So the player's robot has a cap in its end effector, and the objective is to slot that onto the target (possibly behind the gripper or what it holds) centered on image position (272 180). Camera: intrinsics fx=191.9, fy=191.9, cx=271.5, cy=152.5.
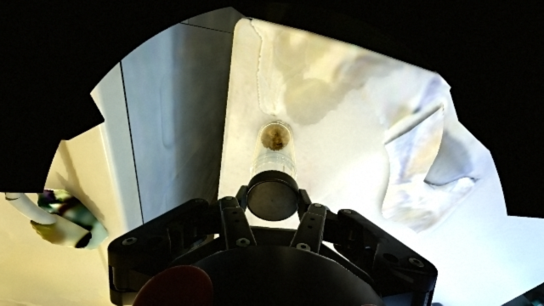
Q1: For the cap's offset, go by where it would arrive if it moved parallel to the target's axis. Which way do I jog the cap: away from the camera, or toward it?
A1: toward

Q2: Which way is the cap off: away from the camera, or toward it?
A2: away

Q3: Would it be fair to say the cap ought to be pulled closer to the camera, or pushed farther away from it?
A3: pulled

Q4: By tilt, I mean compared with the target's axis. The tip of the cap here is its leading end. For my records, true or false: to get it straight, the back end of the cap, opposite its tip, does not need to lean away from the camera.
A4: False
